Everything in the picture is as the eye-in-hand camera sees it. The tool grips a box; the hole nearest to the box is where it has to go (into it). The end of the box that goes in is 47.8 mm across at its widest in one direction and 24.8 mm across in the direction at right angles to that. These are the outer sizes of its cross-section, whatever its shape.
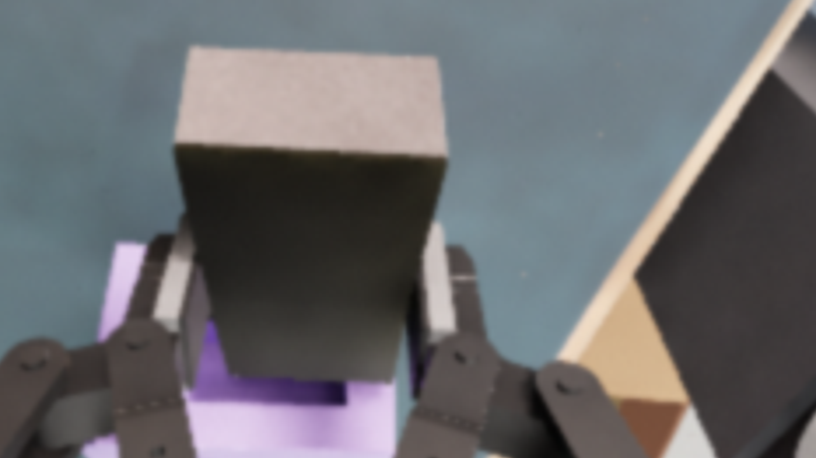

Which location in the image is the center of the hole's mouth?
[265, 361]
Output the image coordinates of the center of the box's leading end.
[312, 340]
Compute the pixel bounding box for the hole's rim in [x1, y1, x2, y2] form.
[176, 319, 348, 406]
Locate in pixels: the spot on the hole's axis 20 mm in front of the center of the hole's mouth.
[260, 332]
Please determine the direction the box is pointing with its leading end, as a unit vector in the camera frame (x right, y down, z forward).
[0.00, 0.49, 0.87]
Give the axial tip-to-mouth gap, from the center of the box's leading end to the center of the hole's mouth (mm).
8 mm
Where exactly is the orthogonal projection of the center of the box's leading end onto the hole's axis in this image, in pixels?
[263, 350]
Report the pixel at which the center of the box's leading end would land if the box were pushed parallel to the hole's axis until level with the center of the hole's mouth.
[313, 352]
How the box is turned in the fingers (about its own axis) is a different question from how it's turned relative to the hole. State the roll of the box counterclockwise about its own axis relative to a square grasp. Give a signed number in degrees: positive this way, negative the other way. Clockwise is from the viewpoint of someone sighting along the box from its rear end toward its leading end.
-0.7
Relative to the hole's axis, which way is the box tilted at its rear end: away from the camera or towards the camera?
towards
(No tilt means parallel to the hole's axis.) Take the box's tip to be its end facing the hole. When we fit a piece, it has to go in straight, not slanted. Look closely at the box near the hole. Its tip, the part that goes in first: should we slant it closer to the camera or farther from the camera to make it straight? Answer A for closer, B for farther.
A
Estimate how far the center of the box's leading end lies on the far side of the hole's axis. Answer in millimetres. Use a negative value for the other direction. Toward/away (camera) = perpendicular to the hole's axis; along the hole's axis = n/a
2
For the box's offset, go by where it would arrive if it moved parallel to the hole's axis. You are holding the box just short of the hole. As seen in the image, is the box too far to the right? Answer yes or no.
Yes
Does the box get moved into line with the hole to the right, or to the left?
left
